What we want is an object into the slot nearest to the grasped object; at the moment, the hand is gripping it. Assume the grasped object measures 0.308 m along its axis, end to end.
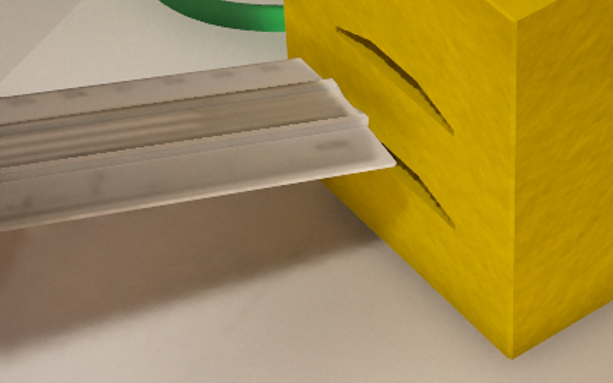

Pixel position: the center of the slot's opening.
[393, 72]
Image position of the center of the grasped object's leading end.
[348, 105]
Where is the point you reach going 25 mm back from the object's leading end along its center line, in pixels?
[224, 123]
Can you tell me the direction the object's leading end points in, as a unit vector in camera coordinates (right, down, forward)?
[0.79, -0.14, 0.59]
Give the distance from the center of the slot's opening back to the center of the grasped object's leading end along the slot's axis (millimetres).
7
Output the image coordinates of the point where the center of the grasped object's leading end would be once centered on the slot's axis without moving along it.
[358, 90]
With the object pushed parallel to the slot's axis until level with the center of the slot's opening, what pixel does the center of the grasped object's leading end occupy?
[383, 87]
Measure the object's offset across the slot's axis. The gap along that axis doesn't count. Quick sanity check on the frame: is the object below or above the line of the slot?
Below
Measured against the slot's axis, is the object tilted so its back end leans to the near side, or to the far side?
near side
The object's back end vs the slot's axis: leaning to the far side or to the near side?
near side
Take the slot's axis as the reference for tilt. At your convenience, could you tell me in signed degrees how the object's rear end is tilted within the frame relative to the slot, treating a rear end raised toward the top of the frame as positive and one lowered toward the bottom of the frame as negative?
+16°
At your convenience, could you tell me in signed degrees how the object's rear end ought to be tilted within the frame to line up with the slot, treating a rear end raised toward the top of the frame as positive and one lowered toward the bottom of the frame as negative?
-16°
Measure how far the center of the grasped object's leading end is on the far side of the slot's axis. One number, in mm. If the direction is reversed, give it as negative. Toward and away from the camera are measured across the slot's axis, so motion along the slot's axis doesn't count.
7
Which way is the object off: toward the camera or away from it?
Away from the camera, 7 mm.
